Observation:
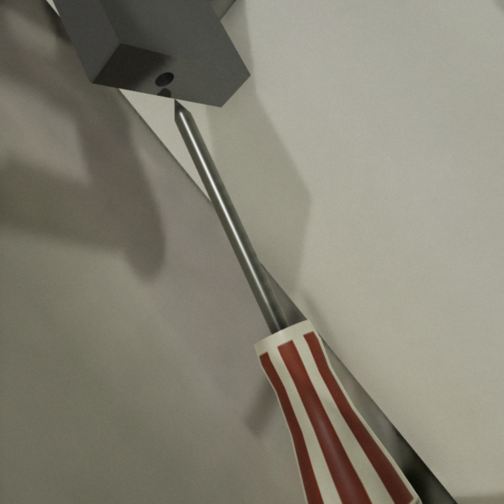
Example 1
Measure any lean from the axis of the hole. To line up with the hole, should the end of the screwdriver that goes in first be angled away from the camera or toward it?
away

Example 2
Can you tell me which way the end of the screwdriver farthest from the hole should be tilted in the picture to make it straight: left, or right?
Right

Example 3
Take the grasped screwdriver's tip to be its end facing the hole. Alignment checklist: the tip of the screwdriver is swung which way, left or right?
right
